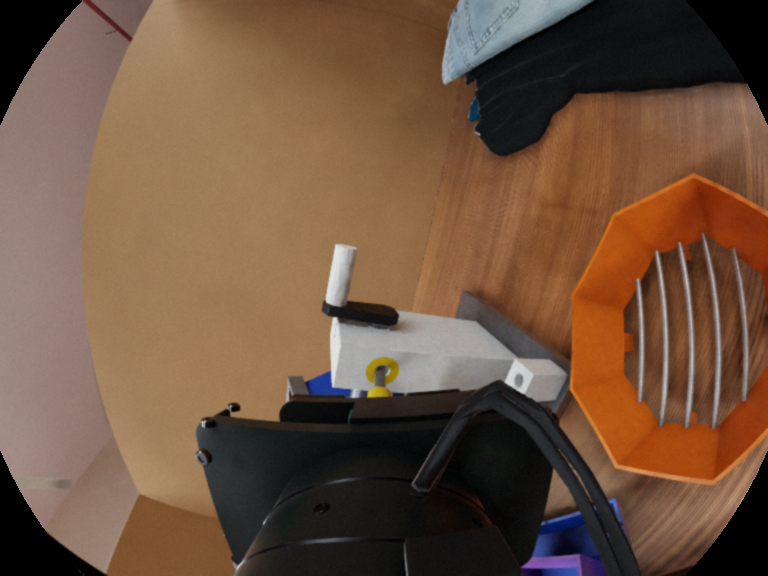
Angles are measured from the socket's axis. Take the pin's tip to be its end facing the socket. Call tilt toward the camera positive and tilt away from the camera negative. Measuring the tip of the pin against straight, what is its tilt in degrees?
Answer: -10°

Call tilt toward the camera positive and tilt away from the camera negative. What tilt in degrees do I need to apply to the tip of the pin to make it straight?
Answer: +10°

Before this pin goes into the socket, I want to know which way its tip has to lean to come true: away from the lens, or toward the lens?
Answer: Toward the lens

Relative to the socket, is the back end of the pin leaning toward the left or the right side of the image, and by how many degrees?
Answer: Toward the left side, 8 degrees

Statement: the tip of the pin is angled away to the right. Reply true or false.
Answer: true

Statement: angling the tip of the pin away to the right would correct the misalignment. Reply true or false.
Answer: false

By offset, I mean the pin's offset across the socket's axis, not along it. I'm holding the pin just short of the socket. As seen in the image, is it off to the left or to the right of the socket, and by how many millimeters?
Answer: To the left, 2.0 mm

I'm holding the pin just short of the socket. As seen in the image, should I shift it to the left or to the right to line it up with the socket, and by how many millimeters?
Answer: To the right, 2.0 mm

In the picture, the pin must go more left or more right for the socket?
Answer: More right
